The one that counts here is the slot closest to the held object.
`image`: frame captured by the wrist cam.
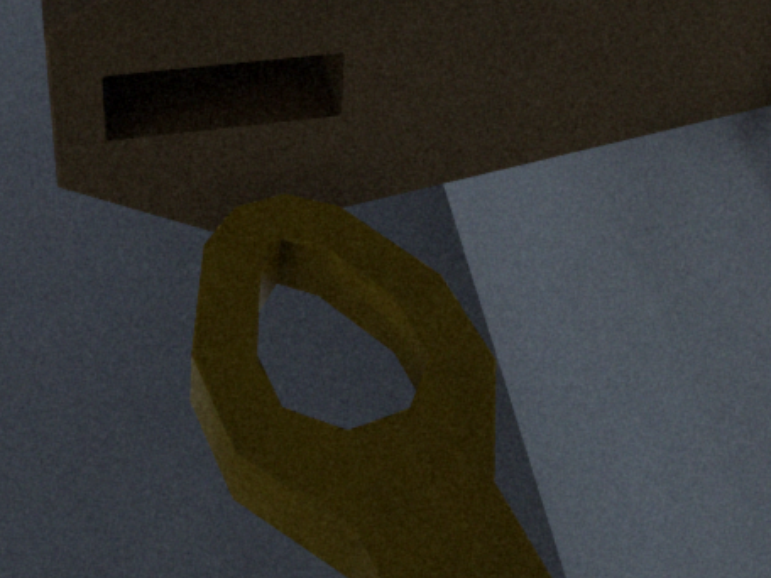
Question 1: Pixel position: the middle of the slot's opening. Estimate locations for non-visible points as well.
(226, 96)
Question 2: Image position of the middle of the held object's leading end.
(258, 223)
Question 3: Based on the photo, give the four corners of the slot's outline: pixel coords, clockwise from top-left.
(101, 76), (345, 52), (341, 115), (105, 141)
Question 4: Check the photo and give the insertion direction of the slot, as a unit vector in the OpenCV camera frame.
[-0.25, -0.56, 0.79]
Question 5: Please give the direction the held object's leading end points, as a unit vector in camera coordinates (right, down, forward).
[-0.45, -0.57, 0.69]
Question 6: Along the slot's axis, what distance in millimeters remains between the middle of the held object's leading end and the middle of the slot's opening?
25 mm
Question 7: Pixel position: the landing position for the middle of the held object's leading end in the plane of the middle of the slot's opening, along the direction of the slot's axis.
(225, 85)
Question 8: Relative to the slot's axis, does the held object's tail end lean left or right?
Right
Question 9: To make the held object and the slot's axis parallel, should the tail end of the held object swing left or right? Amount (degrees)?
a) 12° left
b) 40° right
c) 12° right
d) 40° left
a
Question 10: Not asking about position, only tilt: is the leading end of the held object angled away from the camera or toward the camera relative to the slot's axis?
Toward
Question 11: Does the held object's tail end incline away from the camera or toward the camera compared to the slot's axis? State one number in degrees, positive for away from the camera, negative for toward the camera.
5
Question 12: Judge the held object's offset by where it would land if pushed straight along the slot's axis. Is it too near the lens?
Yes
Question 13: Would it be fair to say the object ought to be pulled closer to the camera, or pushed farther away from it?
pushed
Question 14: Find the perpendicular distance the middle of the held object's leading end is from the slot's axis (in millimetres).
2 mm
